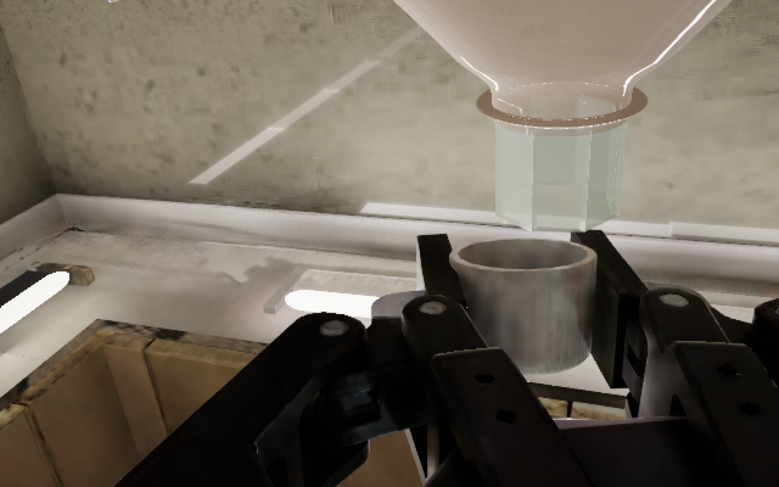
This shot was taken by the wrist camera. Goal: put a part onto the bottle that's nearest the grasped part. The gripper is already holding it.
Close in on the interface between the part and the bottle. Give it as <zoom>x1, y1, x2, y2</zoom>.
<zoom>330, 100, 640, 410</zoom>
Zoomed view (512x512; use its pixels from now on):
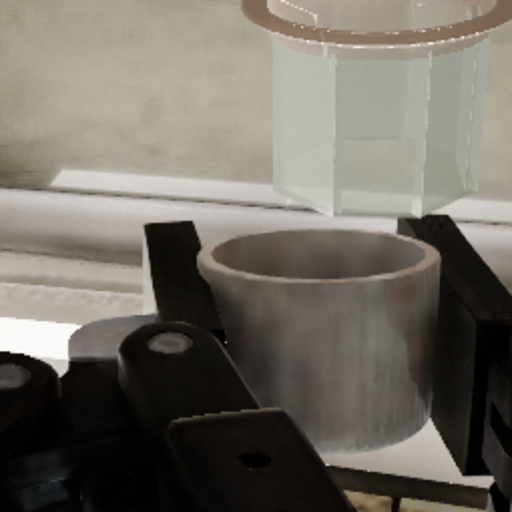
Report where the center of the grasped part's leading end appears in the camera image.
(316,250)
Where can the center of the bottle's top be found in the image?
(370,173)
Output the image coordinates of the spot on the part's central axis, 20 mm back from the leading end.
(314,391)
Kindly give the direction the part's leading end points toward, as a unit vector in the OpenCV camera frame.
[-0.03, -0.97, -0.23]
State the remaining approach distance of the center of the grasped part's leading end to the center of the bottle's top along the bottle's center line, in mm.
11 mm
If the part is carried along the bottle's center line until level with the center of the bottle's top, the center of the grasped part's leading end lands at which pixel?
(317,178)
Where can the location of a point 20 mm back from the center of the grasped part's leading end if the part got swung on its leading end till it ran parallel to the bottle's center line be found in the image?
(314,373)
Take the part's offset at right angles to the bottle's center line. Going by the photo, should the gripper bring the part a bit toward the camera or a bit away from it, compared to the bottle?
A bit away from the camera, 2 mm.
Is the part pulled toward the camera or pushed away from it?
pulled
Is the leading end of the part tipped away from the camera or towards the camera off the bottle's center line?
Away
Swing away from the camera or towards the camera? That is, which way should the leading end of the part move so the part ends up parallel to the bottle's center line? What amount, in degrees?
Towards, 15°
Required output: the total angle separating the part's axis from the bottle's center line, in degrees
15°
